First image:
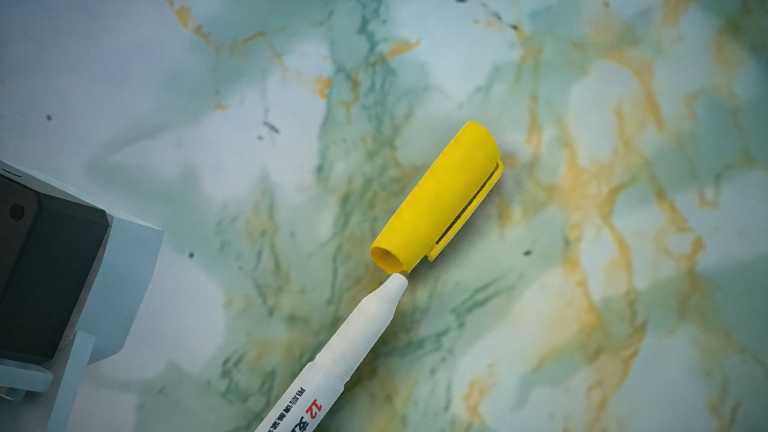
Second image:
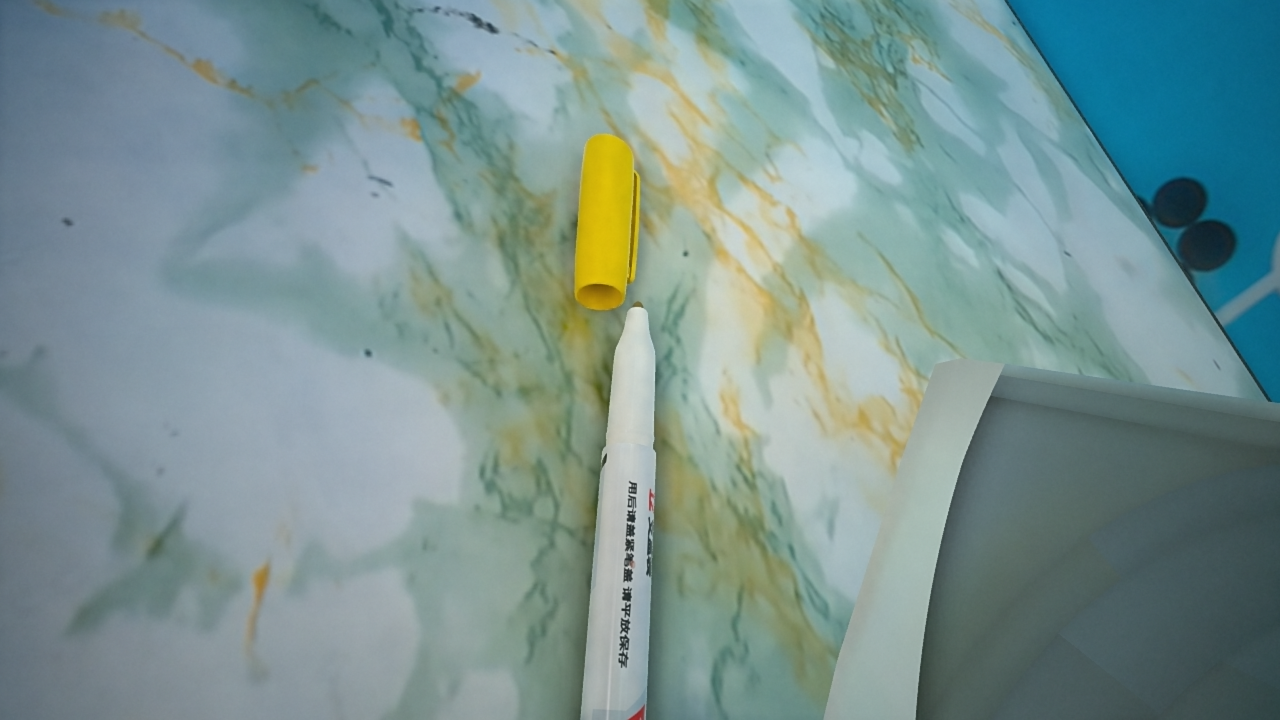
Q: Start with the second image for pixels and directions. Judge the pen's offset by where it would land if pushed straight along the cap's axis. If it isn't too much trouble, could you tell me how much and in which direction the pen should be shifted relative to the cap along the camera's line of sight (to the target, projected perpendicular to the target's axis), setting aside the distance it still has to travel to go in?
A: 2.3 mm away from the camera
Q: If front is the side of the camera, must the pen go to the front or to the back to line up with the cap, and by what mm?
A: To the back, 2.3 mm.
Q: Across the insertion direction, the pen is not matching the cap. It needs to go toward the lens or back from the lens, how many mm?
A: Back from the lens, 2.3 mm.
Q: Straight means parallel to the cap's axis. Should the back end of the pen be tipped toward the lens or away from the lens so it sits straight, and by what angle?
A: Toward the lens, 2.6°
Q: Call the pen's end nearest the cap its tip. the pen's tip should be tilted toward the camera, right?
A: no
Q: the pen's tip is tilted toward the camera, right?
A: yes
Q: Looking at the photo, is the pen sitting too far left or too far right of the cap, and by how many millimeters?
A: Too far right, 8.0 mm
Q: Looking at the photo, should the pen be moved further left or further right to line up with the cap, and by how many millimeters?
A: Further left, 8.0 mm
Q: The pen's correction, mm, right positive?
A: -8.0 mm
